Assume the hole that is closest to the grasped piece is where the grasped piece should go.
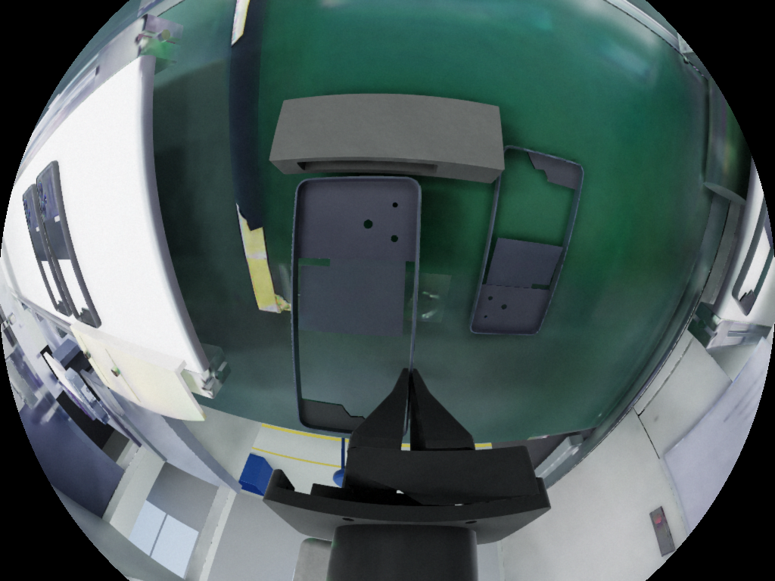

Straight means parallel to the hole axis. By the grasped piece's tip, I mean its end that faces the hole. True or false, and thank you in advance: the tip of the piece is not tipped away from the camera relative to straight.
True
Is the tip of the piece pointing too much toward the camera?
Yes
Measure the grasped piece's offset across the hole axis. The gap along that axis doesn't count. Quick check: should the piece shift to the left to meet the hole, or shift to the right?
It should shift to the right.
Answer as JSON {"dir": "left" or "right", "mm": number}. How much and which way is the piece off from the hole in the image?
{"dir": "left", "mm": 4.1}
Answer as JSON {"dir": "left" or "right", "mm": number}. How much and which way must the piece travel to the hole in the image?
{"dir": "right", "mm": 4.1}
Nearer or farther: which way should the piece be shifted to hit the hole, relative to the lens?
Nearer
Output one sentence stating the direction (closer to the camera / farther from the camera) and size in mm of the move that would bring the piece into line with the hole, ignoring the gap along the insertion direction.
Move it 10.1 mm closer to the camera.
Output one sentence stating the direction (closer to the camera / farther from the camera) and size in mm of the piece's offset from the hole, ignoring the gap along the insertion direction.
The piece is 10.1 mm farther from the camera.
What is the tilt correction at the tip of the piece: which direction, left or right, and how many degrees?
Right, 2°
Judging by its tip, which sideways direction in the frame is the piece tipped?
Left
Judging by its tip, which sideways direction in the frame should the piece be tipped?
Right
